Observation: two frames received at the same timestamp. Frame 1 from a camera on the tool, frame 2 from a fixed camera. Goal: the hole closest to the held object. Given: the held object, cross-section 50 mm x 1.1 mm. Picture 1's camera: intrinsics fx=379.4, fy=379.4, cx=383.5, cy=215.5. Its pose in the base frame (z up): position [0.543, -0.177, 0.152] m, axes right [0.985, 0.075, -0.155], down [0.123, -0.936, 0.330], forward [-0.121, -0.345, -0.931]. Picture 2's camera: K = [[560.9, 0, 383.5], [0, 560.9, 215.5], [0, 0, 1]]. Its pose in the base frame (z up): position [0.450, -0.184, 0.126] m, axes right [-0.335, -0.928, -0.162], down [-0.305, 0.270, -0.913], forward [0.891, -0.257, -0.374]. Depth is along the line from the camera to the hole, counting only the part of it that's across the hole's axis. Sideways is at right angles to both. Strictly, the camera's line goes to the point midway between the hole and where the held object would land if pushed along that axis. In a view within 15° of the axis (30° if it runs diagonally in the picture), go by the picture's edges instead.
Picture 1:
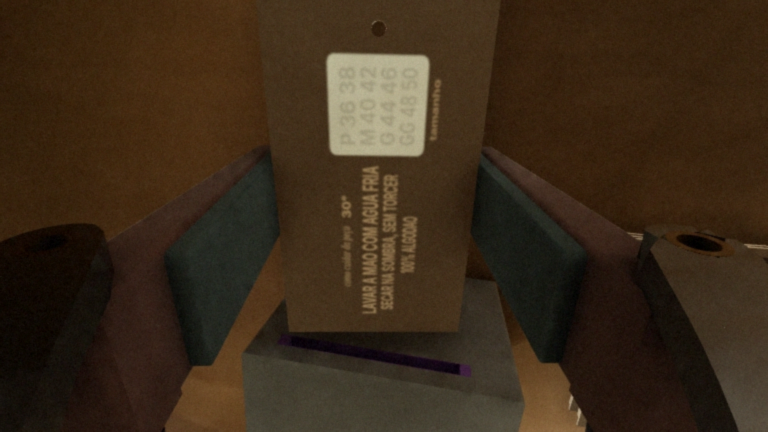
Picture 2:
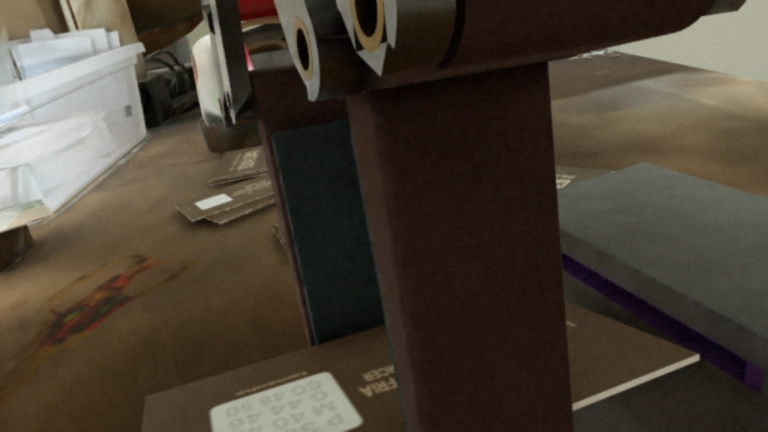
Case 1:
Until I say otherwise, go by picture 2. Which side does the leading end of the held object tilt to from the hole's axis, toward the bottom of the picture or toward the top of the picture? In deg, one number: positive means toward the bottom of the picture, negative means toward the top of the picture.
+2

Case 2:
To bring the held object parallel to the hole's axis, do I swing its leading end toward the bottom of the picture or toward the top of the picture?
up

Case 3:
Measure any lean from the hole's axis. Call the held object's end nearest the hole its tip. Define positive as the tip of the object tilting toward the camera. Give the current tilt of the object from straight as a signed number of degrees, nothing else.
-4

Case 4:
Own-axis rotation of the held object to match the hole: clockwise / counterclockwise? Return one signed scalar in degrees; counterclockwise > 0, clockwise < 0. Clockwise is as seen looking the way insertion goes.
-11

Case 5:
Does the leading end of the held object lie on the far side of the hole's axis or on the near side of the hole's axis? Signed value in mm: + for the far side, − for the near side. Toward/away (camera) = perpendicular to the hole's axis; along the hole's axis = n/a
0
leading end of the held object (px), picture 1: [374, 330]
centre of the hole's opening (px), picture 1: [372, 354]
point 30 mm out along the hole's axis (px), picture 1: [379, 267]
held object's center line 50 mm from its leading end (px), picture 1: [376, 168]
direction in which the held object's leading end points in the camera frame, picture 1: [-0.02, 0.91, 0.41]
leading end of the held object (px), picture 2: [592, 314]
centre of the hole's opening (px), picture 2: [628, 301]
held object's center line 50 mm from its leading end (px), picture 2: [363, 391]
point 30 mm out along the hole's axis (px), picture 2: [502, 348]
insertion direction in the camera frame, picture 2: [0.93, -0.27, 0.26]
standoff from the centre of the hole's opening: 9 mm
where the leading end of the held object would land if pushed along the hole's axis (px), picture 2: [628, 300]
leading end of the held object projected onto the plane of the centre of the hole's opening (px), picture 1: [372, 354]

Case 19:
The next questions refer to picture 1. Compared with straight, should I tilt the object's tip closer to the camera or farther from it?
Closer to the camera.

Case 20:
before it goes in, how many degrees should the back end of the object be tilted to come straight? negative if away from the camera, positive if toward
-4°
